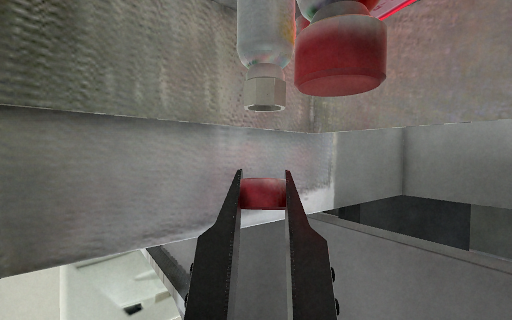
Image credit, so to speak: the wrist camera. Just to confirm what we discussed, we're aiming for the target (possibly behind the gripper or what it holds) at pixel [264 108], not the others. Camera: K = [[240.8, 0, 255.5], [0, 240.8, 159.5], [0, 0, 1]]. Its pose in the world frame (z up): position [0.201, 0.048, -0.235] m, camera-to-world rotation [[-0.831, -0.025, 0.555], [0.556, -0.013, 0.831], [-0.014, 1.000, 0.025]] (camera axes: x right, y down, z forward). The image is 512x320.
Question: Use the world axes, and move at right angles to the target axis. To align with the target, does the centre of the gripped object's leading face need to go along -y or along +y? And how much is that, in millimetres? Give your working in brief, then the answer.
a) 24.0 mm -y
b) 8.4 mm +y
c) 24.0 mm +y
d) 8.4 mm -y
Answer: Move right ≈ 0.0 mm, along [-0.85, 0.53, 0.00]
Move farther from the camera ≈ -9.9 mm, along [0.53, 0.85, 0.00]
y: 0.0 × 0.53 + -9.9 × 0.85 = -8.4 mm
Answer: d
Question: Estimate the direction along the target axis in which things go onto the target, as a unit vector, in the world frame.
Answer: [0.00, 0.00, -1.00]
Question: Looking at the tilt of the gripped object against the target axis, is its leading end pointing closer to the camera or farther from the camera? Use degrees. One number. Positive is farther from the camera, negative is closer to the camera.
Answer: 12
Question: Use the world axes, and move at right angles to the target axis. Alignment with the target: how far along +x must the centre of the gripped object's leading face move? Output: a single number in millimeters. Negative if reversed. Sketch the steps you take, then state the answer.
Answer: Move right ≈ 0.0 mm, along [-0.85, 0.53, 0.00]
Move farther from the camera ≈ -9.9 mm, along [0.53, 0.85, 0.00]
x: 0.0 × -0.85 + -9.9 × 0.53 = -5.2 mm
Answer: -5.2
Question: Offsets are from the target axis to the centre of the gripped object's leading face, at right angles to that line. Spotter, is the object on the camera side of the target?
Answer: No
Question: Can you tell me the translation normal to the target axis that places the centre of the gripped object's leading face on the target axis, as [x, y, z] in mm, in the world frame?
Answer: [-5.2, -8.4, 0.0]
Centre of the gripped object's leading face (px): [263, 180]
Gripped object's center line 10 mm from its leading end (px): [263, 202]
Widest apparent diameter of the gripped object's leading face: 50 px
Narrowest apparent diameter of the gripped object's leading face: 5 px
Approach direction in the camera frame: [0.01, -1.00, -0.02]
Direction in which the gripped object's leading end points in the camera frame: [0.01, -0.98, 0.18]
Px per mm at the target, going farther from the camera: 0.5
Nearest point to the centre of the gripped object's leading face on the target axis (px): [263, 182]
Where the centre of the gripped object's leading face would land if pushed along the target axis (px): [264, 112]
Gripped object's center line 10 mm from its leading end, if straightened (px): [263, 201]
